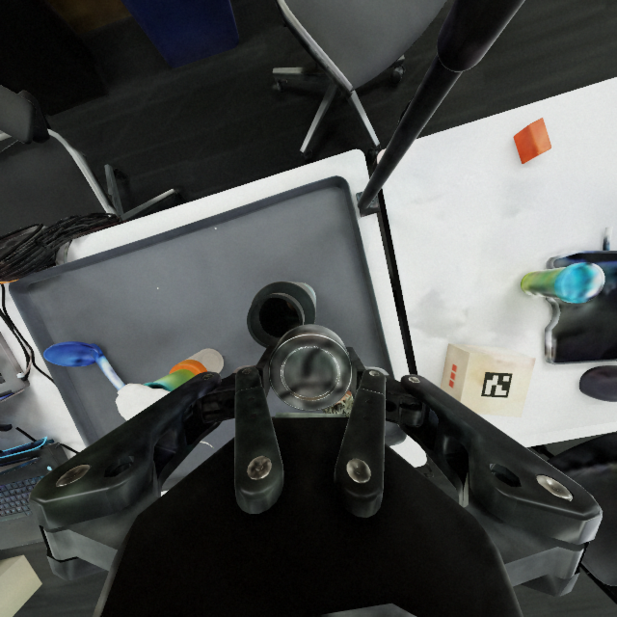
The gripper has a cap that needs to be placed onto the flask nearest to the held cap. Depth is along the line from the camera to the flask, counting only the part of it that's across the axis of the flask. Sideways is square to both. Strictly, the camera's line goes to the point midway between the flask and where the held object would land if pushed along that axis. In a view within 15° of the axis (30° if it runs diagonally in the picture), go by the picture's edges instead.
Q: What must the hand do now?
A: Swing the cap's tail end 2 deg to the left, pivoting on its leading end. Shift the cap 38.7 mm to the left and 10.8 mm nearer to the camera. Then guide it straight on.
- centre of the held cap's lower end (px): (310, 359)
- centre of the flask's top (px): (274, 322)
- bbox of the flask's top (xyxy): [246, 293, 302, 349]
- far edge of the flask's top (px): (264, 347)
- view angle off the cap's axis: 26 deg
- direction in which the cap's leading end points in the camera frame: [0.02, -0.18, 0.98]
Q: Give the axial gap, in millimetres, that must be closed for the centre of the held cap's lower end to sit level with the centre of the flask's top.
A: Can't tell exactly from this far: roughly 11 to 28 mm. A closer look would help.
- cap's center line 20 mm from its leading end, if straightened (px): (309, 371)
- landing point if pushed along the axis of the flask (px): (311, 351)
